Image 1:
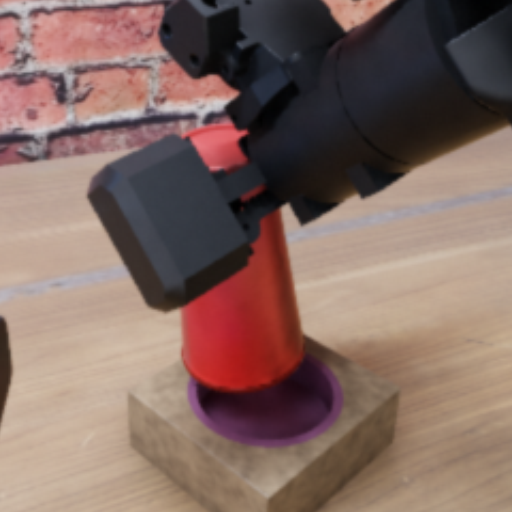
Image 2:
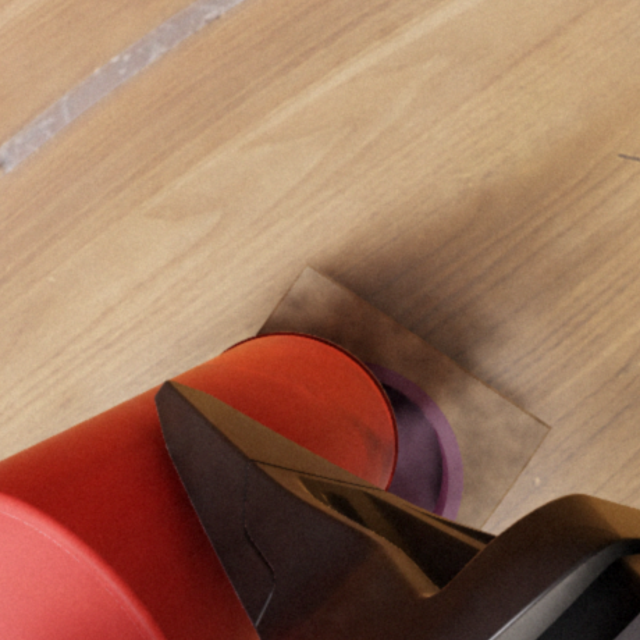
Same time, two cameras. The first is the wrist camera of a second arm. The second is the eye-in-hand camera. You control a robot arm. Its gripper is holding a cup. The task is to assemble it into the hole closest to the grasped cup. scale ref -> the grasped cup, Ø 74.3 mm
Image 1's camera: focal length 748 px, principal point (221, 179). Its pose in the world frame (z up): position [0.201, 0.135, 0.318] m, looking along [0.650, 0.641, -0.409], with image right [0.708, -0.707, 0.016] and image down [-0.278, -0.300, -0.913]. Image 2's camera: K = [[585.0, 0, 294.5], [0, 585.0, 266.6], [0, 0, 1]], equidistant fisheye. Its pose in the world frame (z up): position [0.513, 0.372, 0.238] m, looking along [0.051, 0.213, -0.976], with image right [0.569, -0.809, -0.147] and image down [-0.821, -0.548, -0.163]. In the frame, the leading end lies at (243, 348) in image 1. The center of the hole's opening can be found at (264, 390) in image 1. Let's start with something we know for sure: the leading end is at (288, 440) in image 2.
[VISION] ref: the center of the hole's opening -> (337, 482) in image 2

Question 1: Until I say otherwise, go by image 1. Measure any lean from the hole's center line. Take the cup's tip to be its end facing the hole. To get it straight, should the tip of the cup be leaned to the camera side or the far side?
Lean it 6° to the camera side.
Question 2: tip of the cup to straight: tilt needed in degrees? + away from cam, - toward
-6°
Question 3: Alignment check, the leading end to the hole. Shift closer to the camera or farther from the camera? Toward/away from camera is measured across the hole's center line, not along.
Closer
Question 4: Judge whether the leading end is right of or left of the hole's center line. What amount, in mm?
Left, 14 mm
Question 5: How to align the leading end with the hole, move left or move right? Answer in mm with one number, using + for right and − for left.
+14
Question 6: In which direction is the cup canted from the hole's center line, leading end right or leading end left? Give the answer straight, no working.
Right
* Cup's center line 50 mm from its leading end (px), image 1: (235, 281)
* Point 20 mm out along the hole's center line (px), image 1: (266, 362)
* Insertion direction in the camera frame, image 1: [-0.02, 0.91, 0.41]
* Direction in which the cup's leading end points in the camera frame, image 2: [0.25, 0.05, 0.97]
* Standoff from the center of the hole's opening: 15 mm
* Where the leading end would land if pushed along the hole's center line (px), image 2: (294, 435)
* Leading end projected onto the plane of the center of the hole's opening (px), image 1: (242, 368)
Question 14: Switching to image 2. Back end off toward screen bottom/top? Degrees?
Toward screen bottom, 6°
